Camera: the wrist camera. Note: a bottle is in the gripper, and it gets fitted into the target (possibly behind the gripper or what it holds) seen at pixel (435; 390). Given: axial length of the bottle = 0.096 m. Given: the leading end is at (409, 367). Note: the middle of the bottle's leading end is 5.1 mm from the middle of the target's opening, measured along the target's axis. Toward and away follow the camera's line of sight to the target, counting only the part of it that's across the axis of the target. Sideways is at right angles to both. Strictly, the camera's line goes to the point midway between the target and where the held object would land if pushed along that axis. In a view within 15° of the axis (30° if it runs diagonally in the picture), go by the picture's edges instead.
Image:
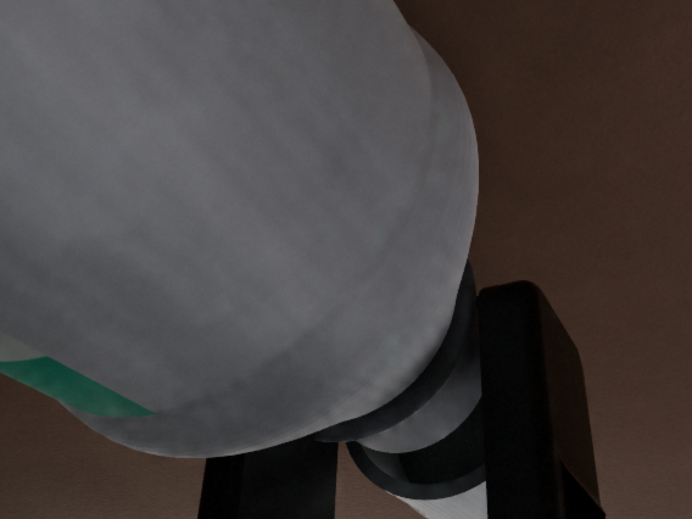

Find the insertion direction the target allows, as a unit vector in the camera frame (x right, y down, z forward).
[0.47, 0.50, 0.73]

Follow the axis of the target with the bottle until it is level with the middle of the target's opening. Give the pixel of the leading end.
(426, 382)

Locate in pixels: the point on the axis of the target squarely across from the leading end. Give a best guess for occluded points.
(419, 375)

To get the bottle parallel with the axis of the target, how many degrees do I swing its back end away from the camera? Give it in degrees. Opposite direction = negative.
0.2

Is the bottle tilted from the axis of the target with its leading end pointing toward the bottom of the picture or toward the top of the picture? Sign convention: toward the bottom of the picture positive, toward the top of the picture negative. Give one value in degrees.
0.2

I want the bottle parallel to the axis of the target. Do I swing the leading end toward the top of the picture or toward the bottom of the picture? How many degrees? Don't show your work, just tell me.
Up, 0.2°

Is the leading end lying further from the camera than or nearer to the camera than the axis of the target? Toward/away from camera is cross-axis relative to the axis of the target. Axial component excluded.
Further

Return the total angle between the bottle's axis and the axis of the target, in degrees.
0.3°
